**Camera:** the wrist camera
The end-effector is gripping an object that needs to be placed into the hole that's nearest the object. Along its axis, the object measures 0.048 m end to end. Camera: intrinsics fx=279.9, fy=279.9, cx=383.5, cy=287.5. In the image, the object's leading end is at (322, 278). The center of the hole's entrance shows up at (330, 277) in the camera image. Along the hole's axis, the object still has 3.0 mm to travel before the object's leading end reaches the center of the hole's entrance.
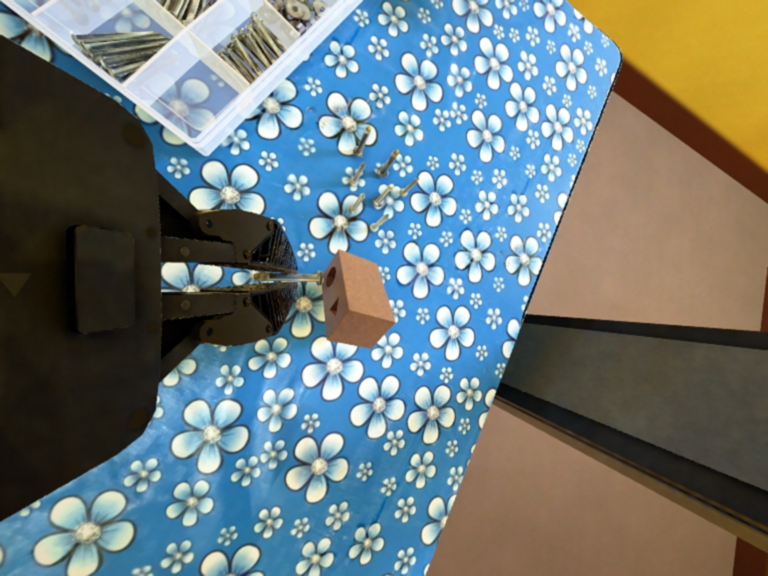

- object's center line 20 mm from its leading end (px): (296, 277)
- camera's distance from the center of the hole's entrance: 21.1 cm
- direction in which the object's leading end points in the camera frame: [0.83, 0.00, 0.55]
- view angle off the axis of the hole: 70°
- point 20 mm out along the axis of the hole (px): (305, 268)
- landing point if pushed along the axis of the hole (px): (326, 279)
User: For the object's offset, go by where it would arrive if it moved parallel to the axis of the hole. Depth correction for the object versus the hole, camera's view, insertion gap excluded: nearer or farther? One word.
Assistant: nearer
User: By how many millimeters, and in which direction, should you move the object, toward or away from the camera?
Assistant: 8.0 mm toward the camera
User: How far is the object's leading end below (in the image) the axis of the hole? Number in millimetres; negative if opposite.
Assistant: 2.7
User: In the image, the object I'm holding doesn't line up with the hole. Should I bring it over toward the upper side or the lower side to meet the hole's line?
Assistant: upper
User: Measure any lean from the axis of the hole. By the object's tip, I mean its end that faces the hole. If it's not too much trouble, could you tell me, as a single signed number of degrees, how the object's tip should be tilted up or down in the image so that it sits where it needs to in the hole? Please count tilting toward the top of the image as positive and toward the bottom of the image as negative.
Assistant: -15°
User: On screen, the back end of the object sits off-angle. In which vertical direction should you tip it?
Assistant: Up
